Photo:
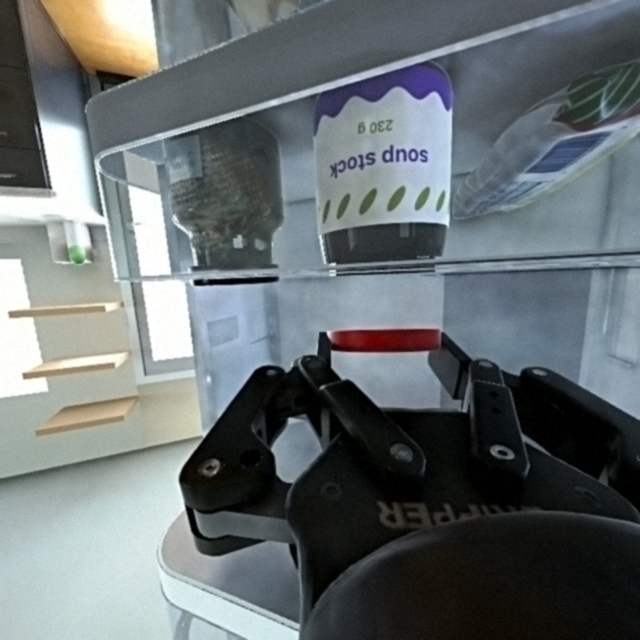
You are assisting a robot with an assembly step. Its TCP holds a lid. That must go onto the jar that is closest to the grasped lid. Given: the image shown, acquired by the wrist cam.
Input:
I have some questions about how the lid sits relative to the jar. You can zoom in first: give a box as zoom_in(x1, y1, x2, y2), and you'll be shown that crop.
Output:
zoom_in(250, 190, 460, 400)
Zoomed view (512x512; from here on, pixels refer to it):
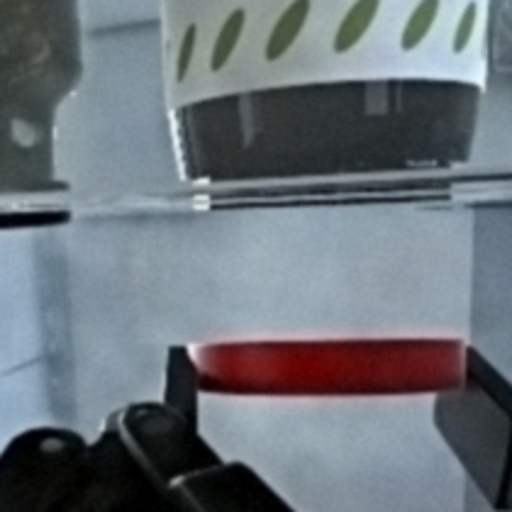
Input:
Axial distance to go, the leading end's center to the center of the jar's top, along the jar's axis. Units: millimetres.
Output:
32 mm
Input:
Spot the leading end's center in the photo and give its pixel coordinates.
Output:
(320, 342)
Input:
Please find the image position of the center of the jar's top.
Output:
(318, 205)
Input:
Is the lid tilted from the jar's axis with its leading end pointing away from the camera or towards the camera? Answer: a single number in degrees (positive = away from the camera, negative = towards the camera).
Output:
13
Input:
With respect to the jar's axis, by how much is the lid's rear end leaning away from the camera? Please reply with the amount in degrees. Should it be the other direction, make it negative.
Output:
-13
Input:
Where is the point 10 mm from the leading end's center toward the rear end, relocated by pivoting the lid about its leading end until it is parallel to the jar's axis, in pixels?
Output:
(319, 382)
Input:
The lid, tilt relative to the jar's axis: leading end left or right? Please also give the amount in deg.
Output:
left, 2°
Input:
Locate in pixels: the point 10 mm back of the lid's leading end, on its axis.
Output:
(321, 383)
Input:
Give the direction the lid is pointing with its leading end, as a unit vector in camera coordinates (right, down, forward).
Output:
[-0.02, -1.00, 0.05]
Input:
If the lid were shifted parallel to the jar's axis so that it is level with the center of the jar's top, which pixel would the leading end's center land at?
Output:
(320, 205)
